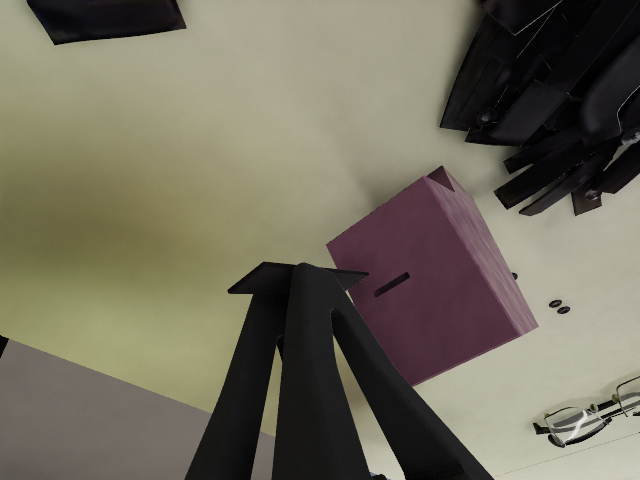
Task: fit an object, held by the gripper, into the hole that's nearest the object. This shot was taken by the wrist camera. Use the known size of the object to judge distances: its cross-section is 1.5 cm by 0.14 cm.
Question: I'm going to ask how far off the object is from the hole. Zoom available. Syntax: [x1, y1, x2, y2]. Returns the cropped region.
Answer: [280, 200, 510, 430]
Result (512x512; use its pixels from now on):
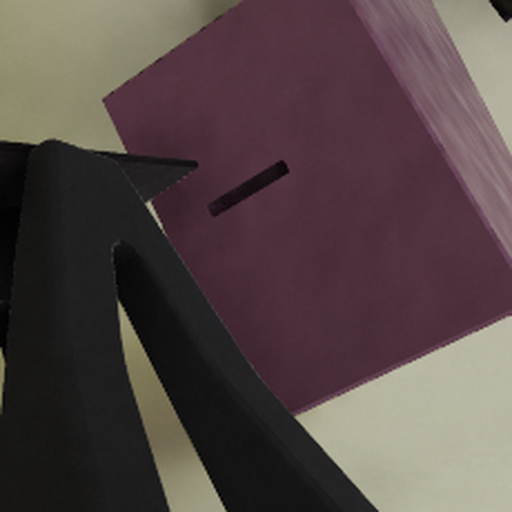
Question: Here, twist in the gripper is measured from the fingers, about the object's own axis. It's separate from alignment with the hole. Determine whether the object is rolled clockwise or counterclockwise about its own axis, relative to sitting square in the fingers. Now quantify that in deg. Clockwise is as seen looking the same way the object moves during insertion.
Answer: Counterclockwise, 6°
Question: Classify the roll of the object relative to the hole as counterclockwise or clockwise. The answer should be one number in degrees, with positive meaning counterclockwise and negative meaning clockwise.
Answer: 2
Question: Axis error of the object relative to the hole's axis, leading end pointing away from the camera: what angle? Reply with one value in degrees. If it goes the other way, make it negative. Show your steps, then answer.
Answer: Leading end at (164,186)
30 mm back along its center line: (59,181)
If it were straight, that would be at (61,186)
The difference has a component of 1.3 px away from the camera
At about 5.82 px/mm, that's 1.3 / 5.82 = 0.2 mm
Its rear end leans asin(0.2 / 30) = 0° that way
=> 0
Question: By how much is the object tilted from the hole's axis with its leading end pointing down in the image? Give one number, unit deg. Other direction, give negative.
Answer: 1
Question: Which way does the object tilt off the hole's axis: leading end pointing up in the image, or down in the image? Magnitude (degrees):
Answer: Down, 1°
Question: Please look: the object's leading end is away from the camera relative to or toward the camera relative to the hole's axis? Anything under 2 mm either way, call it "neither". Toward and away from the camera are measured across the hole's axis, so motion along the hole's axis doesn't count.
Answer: Away
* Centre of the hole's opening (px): (247,189)
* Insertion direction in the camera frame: [0.55, 0.08, 0.83]
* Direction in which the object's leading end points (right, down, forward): [0.55, 0.11, 0.83]
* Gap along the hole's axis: 8.6 mm
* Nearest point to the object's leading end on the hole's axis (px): (225,189)
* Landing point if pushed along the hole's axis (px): (188,186)
